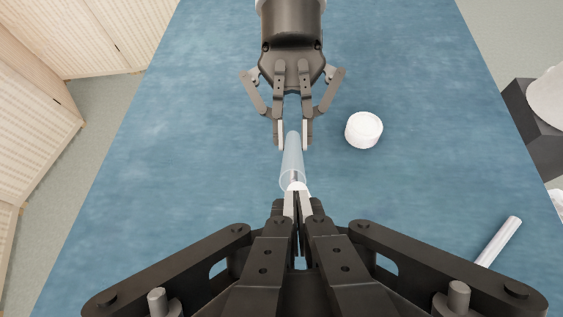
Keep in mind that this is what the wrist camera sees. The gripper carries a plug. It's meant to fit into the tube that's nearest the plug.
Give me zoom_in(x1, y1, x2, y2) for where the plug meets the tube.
zoom_in(250, 140, 350, 240)
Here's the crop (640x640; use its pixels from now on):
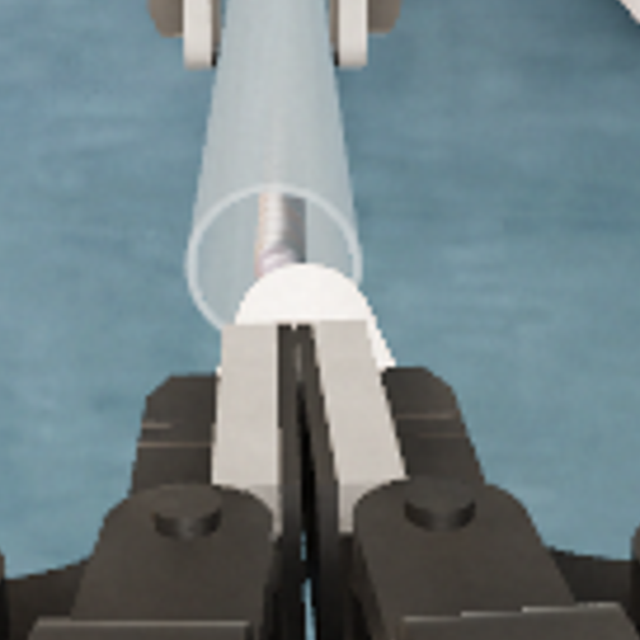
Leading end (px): (304, 324)
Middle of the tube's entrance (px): (273, 268)
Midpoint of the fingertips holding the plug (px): (301, 445)
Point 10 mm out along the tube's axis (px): (273, 298)
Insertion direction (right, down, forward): [0.04, -0.25, 0.97]
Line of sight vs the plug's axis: 24°
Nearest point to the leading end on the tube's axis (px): (273, 300)
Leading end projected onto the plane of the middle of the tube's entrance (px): (302, 291)
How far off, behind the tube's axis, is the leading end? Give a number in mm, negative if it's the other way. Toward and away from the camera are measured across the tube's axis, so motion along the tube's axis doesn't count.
3
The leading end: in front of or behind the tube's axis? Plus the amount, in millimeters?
Behind, 3 mm
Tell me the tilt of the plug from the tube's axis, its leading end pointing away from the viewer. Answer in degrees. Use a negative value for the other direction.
-2
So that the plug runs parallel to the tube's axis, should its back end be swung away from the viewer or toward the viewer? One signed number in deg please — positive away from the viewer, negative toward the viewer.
-2
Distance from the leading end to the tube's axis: 4 mm
